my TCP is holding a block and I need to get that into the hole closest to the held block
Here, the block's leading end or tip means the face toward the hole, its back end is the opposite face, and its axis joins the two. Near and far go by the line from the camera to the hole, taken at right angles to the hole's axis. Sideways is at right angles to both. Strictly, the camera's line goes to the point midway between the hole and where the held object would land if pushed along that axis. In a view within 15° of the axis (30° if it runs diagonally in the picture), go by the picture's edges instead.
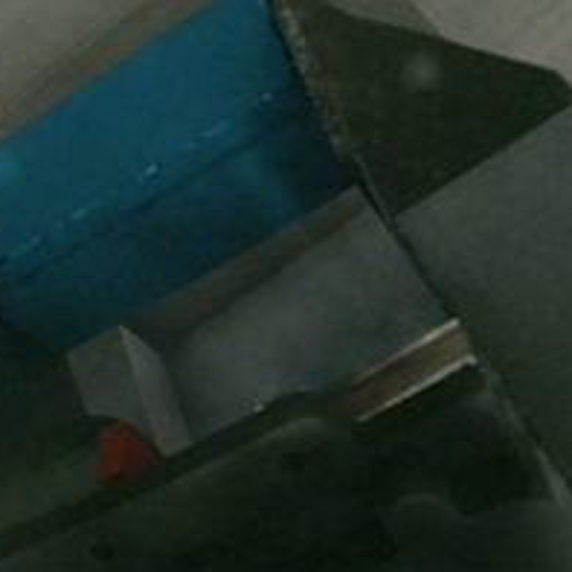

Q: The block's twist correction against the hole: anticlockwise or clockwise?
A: The twist correction is anticlockwise.

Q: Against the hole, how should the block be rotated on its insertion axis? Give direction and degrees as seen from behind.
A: Anticlockwise 6°

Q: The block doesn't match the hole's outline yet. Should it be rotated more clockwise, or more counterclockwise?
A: It should be rotated more counterclockwise.

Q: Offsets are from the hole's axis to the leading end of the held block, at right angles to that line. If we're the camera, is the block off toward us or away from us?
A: away from us

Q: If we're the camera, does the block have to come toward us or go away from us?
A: toward us

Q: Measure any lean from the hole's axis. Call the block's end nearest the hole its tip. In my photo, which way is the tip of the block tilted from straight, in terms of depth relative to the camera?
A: Away from the camera

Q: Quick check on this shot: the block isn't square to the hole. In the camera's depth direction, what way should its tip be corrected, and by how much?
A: Toward the camera, 4°
